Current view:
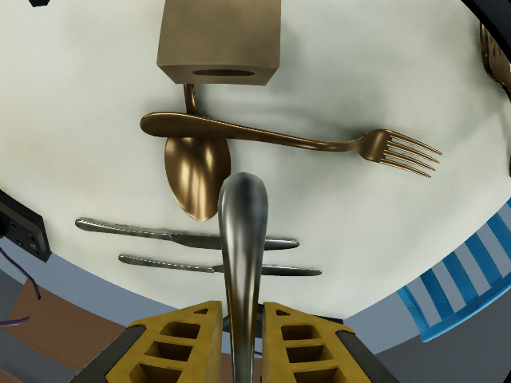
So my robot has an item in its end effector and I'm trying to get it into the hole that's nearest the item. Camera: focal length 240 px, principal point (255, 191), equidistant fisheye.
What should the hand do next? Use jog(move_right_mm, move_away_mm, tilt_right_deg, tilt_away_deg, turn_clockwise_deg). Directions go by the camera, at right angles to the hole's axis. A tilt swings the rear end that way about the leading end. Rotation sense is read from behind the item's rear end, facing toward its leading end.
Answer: jog(-8.1, -4.9, 0, 11, 0)
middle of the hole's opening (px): (223, 72)
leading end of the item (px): (244, 171)
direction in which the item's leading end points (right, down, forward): [0.03, -1.00, -0.02]
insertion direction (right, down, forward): [0.04, -0.98, -0.22]
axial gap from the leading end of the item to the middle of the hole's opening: 3.18 cm
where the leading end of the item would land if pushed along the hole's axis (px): (248, 77)
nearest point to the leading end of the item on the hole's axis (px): (219, 173)
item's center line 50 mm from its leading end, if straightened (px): (240, 295)
